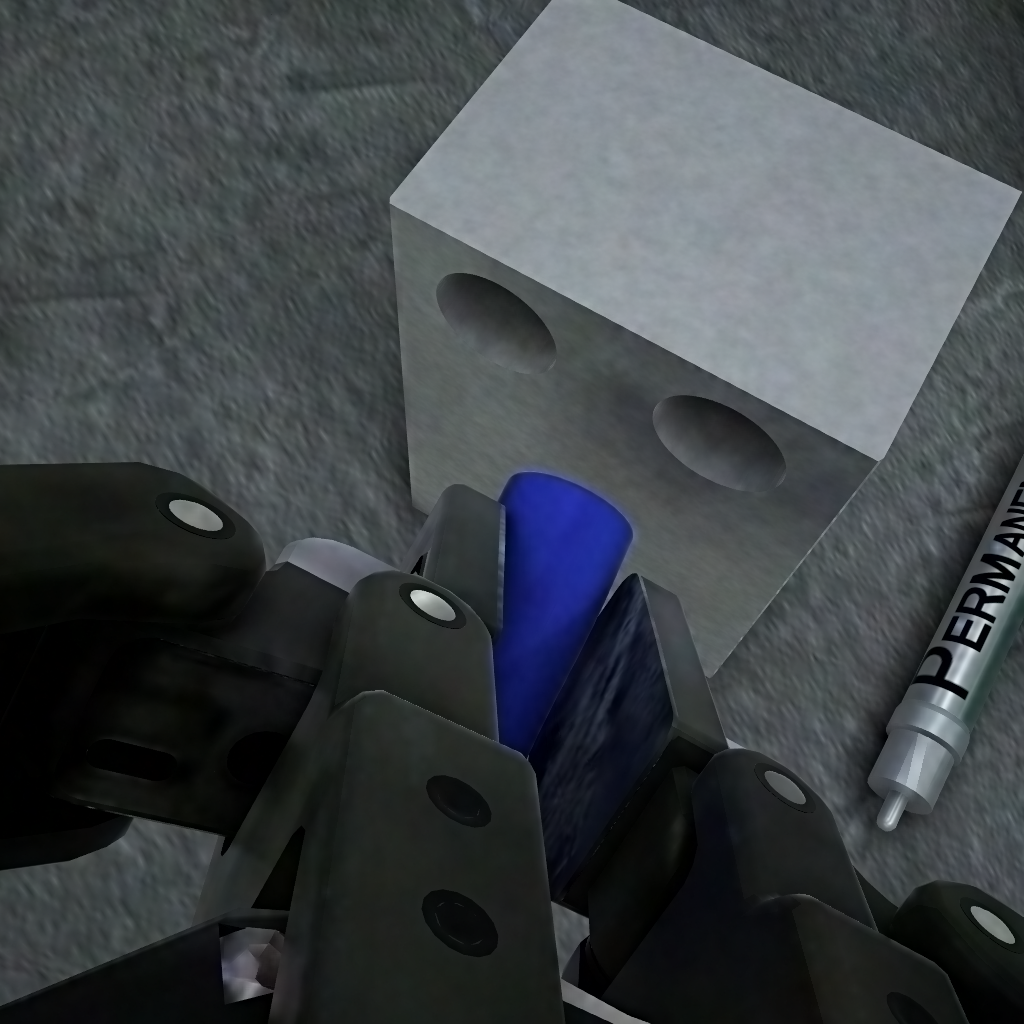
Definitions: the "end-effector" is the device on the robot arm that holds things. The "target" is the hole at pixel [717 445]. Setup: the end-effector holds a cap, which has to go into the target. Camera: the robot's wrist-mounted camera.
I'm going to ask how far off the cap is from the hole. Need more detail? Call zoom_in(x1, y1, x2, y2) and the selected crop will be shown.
zoom_in(370, 240, 850, 720)
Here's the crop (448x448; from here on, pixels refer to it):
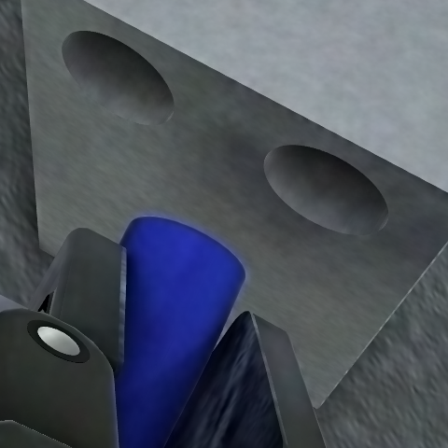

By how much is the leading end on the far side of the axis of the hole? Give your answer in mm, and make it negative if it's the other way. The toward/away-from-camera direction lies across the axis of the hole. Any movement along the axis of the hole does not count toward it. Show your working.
Leading end at (188, 247), hole at (324, 191)
Gap along the axis ≈ 16.0 mm
Pushed straight in, it lands at (247, 156)
Its miss has a component of 9.8 px to the far side
Scale that way ≈ 3.73 px/mm
Offset = 9.8 / 3.73 = 2.6 mm
Final answer: 2.6

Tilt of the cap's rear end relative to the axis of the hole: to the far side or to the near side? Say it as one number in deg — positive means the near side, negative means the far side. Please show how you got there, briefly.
If it were straight, the cap would be seen about 67° from end-on
It's seen about 71° from end-on
Its rear end leans 71 - 67 = 4° to the far side, so its leading end points to the near side
Final answer: -4

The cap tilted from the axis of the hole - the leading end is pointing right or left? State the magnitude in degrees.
6 deg left

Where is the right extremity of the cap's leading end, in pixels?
(246, 276)

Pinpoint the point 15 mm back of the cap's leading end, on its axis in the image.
(139, 349)

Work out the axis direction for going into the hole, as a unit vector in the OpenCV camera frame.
[0.51, -0.78, 0.37]

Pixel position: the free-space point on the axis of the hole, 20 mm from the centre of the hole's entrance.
(252, 312)

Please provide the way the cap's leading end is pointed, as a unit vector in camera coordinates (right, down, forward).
[0.43, -0.85, 0.30]

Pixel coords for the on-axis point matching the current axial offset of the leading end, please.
(268, 286)
